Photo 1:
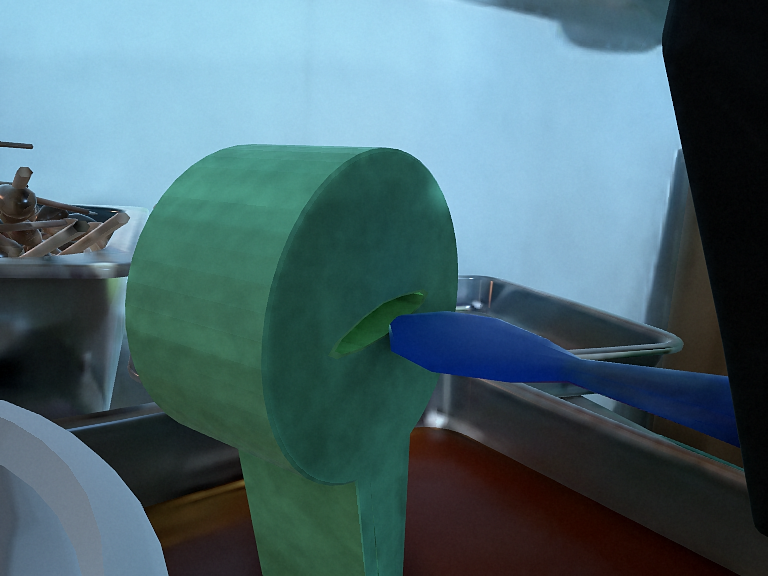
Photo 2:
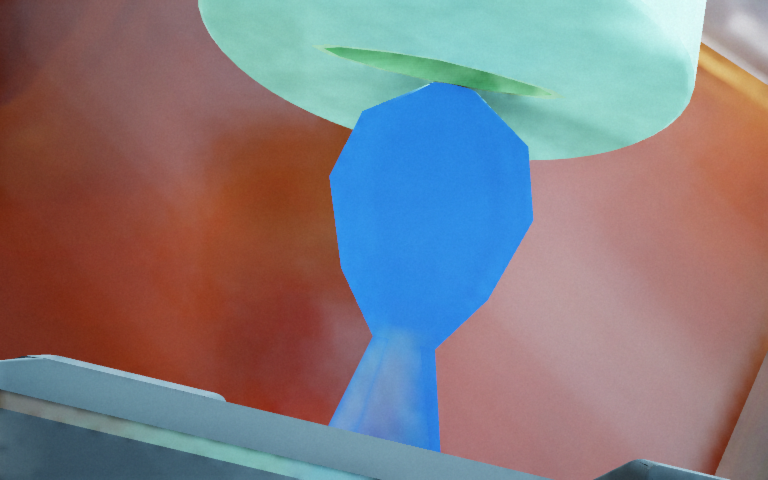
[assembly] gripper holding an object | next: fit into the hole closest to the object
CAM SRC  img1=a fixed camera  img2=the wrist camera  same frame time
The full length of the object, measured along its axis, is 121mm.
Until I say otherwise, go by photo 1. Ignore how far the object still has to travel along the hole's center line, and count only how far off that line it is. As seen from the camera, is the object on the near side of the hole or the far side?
far
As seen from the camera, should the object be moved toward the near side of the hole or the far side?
near
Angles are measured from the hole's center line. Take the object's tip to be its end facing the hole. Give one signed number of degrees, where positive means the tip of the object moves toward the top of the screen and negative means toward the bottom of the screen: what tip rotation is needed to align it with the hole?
-2
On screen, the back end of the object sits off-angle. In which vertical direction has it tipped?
Down
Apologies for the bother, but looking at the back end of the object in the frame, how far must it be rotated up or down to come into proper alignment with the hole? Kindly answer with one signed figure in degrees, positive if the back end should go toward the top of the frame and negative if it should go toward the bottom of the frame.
+2°
